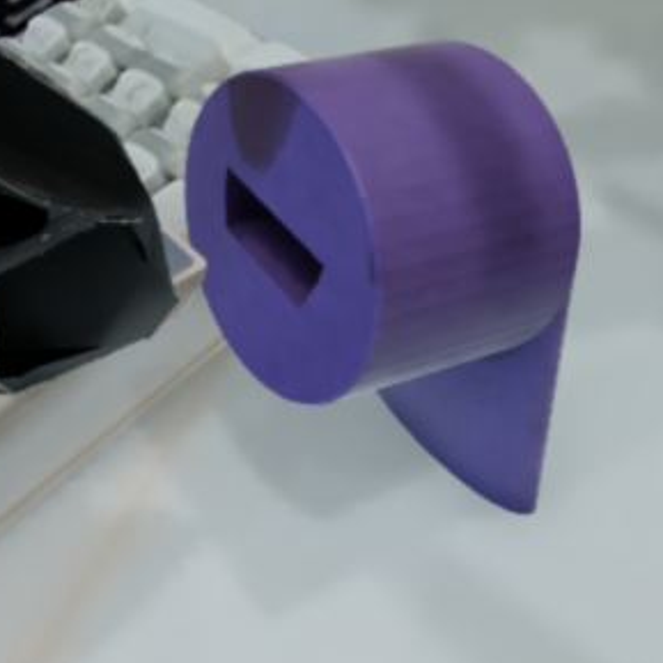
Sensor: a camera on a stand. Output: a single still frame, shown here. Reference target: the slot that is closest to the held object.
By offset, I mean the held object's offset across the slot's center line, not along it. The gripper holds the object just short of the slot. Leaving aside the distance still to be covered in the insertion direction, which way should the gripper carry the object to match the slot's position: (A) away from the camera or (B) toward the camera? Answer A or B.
A
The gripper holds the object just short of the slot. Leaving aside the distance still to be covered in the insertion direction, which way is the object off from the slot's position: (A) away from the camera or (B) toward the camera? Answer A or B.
B
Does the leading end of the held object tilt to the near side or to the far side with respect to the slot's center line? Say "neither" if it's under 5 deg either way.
neither
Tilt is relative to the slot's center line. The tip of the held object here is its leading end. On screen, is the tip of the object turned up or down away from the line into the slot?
up
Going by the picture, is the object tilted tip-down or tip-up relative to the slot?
tip-up
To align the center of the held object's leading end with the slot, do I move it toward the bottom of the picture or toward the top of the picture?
down
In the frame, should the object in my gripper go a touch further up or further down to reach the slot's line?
down
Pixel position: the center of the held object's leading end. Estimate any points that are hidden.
[151, 235]
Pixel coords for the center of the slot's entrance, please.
[266, 240]
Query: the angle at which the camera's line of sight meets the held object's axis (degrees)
67.7 deg
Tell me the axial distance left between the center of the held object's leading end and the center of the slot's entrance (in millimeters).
23 mm
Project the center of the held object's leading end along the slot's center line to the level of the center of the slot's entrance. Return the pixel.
[313, 199]
